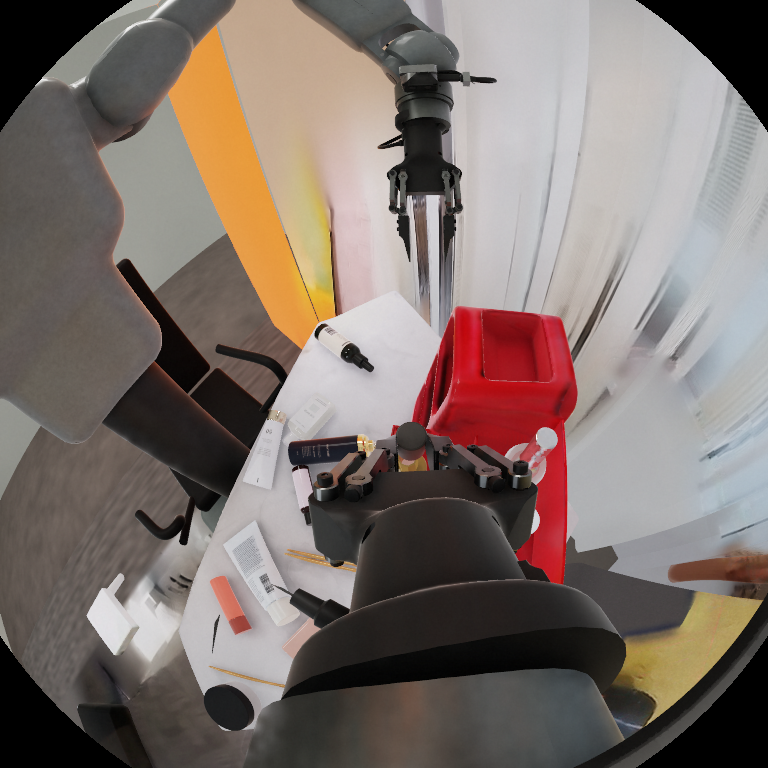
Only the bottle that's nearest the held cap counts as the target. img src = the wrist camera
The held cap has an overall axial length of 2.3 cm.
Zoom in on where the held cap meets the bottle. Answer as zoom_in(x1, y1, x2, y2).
zoom_in(360, 410, 460, 510)
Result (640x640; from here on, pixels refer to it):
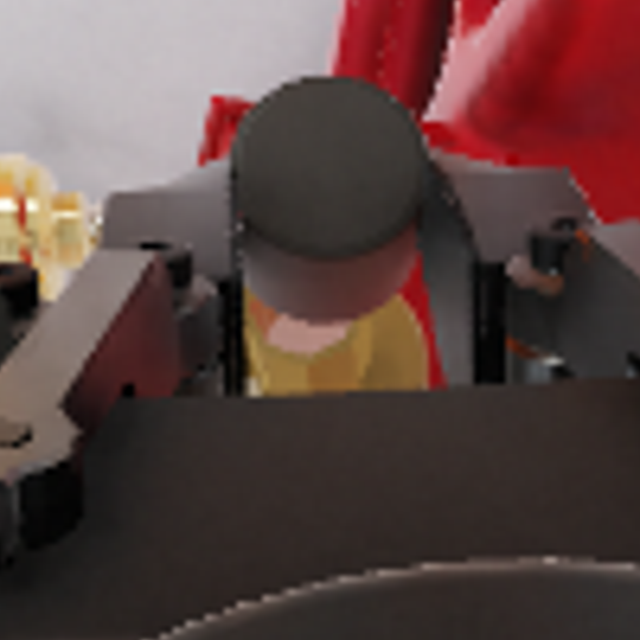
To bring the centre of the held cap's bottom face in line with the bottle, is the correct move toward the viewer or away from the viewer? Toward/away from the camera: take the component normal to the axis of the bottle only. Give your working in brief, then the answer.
Leading end at (324, 239), bottle at (303, 305)
Gap along the axis ≈ 35.9 mm
Pushed straight on, it lands at (337, 338)
Its miss has a component of 37.9 px toward the viewer
Scale that way ≈ 7.0 px/mm
Offset = 37.9 / 7.0 = 5.4 mm
Final answer: away
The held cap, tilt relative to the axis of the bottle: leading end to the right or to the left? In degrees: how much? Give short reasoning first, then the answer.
Leading end at (324, 239)
20 mm back along its center line: (328, 173)
If it were straight, that would be at (315, 170)
The difference has a component of 12.9 px to the right
At about 9.27 px/mm, that's 12.9 / 9.27 = 1.4 mm
Its tail end leans asin(1.4 / 20) = 4° that way, so its leading end points to the left
Final answer: left, 4 deg
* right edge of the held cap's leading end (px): (417, 226)
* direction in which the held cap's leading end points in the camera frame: [0.05, 0.53, 0.84]
